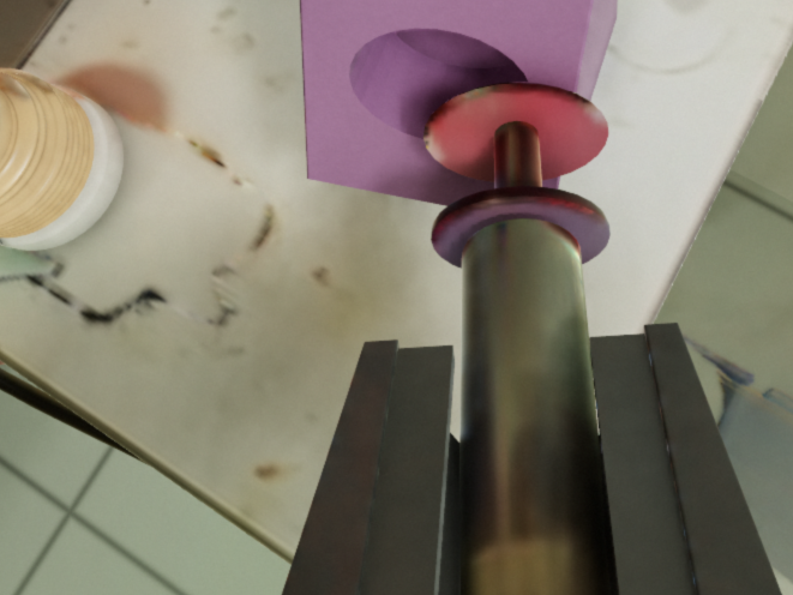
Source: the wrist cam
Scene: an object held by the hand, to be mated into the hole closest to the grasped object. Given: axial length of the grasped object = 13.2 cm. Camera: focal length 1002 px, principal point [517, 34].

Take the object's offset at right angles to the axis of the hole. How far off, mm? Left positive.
-15.5 mm
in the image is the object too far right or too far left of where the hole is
too far right
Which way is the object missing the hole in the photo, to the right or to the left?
It's missing it to the right.
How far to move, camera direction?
1.2 mm toward the camera.
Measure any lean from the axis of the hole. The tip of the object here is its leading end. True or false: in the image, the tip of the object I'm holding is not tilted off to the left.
False
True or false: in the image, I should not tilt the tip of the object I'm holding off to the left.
True
